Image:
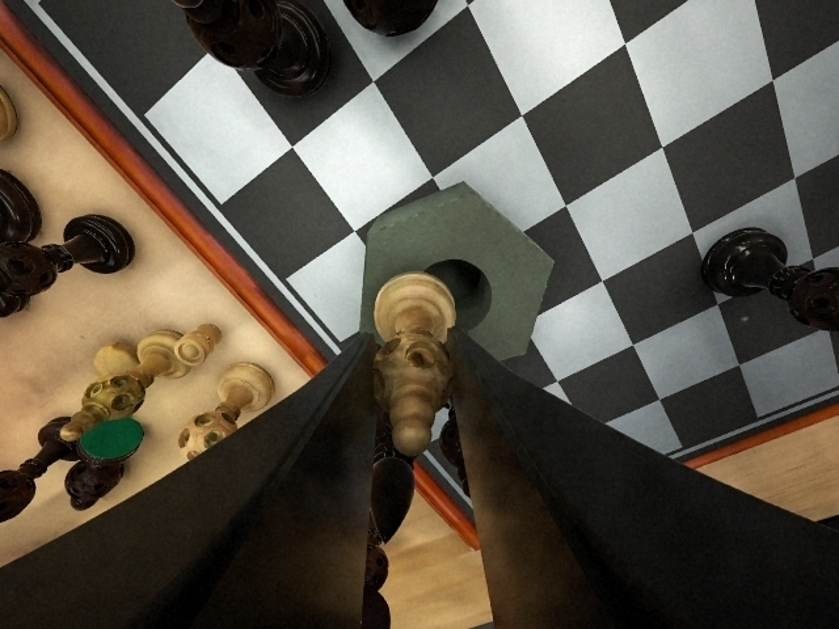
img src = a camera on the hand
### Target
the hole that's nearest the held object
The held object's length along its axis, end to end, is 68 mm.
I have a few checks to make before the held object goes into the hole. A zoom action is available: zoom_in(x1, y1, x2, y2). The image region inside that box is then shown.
zoom_in(250, 180, 570, 500)
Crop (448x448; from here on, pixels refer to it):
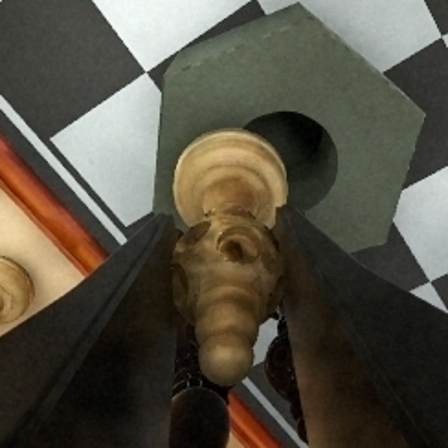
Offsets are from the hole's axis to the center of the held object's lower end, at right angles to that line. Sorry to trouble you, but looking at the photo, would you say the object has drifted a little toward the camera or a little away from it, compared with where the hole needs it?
away
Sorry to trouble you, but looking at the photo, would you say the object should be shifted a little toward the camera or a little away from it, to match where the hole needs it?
toward
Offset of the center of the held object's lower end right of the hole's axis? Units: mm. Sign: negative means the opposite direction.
-13.2
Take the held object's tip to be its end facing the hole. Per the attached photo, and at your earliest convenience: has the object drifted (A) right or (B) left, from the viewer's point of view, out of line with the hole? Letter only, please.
B
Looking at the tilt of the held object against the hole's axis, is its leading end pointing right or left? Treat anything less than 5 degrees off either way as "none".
none
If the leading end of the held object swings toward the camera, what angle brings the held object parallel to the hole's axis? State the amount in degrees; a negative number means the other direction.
0
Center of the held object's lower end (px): (231, 179)
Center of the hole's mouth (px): (282, 166)
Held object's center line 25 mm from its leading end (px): (229, 227)
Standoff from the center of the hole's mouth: 4.5 mm
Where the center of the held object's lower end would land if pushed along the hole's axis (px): (232, 172)
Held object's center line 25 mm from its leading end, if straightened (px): (228, 228)
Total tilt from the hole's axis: 1 degree
